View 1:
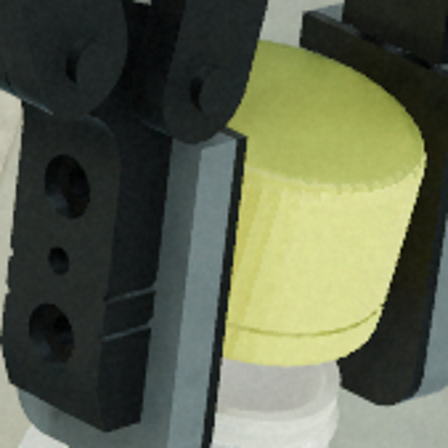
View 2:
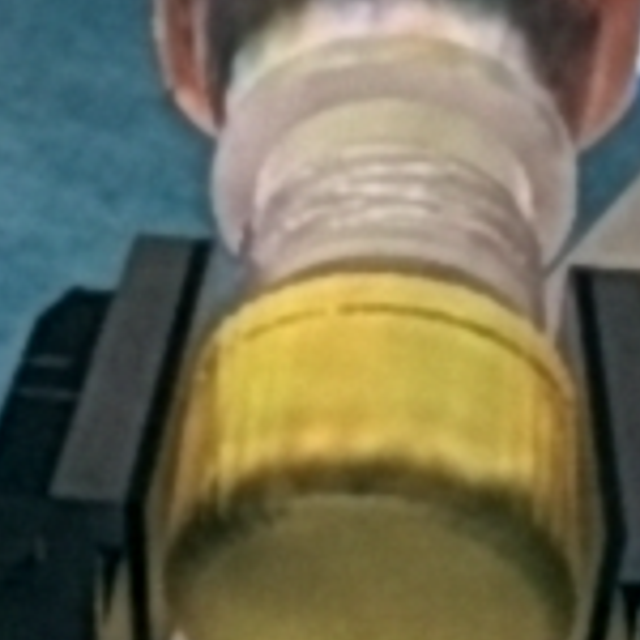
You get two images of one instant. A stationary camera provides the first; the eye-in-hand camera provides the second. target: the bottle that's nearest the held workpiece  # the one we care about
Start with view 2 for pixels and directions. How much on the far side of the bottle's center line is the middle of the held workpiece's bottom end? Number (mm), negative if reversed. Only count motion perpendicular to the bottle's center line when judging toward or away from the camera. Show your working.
View 2: leading end at [382, 405], bottle at [386, 357]
View 1: leading end at [231, 285], bottle at [226, 349]
Let g be the gap along the axis, d the offset away from view 2's camera, and s the offset to the right in view 2
s ≈ -0.2 mm
In view 2 it looks 3.8 mm out along the axis: 0.76 g + 0.65 d = 3.8
In view 1 it looks 6.3 mm out along the axis: 0.86 g - 0.29 d + 0.42 s = 6.3
Solving: g = 6.7 mm, d = -2.0 mm
Final answer: -2.0

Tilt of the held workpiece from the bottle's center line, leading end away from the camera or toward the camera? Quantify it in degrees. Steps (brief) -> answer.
If it were straight, the held workpiece would be seen about 51° from end-on
It's seen about 49° from end-on
Its tail end leans 51 - 49 = 2° toward the camera, so its leading end points away from the camera
Final answer: away, 2°
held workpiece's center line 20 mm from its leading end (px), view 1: [282, 120]
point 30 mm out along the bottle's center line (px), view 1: [313, 108]
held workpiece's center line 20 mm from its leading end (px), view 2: [369, 609]
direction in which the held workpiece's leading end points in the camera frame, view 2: [0.01, -0.67, 0.74]
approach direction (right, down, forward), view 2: [0.00, -0.70, 0.71]
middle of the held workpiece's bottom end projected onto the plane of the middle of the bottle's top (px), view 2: [385, 341]
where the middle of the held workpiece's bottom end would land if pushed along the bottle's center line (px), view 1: [212, 338]

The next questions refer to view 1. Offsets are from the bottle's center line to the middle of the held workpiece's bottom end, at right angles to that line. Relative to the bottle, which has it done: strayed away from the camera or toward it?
away
